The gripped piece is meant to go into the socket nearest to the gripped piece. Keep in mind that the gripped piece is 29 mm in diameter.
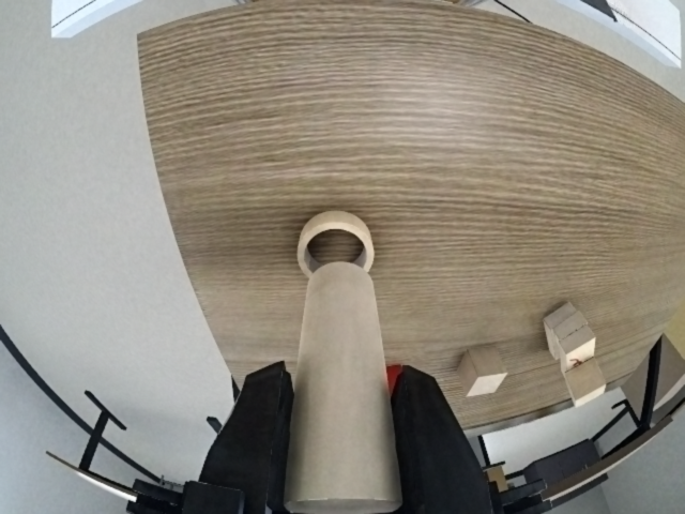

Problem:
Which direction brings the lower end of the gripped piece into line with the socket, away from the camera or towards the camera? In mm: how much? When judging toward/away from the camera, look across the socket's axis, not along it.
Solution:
away, 1.9 mm
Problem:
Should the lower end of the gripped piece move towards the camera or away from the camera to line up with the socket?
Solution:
away
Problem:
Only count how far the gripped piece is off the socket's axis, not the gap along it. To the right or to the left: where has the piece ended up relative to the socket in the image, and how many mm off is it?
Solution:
To the right, 2.0 mm
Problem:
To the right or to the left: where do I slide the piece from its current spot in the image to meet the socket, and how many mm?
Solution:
To the left, 2.0 mm
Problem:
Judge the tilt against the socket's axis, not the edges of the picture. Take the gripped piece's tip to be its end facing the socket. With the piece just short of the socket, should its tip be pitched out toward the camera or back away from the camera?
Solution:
Out toward the camera
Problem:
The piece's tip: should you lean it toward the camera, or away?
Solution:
toward
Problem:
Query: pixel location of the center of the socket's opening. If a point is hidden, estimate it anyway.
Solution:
(335, 256)
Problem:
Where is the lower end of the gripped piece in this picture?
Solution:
(340, 289)
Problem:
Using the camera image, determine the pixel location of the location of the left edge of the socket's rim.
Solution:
(304, 257)
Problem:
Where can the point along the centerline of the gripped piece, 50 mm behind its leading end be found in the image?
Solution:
(341, 384)
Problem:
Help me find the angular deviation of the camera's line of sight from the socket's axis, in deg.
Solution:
32 degrees
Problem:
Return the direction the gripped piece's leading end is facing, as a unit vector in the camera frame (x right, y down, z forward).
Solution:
[-0.01, -0.51, 0.86]
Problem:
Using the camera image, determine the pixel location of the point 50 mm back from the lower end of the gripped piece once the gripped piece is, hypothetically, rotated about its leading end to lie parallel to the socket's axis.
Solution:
(343, 386)
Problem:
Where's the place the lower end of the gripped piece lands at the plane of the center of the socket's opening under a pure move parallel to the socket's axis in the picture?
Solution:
(339, 253)
